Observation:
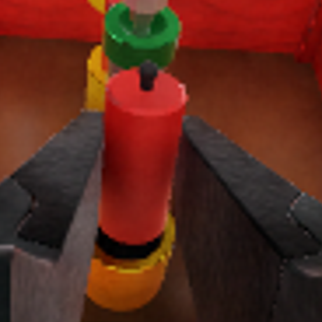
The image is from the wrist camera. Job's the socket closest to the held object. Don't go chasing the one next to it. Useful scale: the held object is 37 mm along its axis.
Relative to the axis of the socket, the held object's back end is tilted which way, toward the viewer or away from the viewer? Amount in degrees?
Away, 11.6°

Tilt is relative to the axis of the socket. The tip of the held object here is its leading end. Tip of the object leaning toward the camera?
Yes

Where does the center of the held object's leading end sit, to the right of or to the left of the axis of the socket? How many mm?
Right, 1 mm

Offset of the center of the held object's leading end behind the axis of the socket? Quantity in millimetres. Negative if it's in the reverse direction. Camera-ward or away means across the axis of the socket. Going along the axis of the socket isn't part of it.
-1

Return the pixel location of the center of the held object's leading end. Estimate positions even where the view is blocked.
[130, 218]

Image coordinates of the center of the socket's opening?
[126, 225]

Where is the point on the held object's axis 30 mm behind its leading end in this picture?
[145, 97]

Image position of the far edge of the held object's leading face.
[135, 194]

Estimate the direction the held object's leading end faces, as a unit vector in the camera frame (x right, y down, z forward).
[-0.06, 0.85, 0.53]

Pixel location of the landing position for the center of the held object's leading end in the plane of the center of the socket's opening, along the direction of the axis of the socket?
[129, 229]
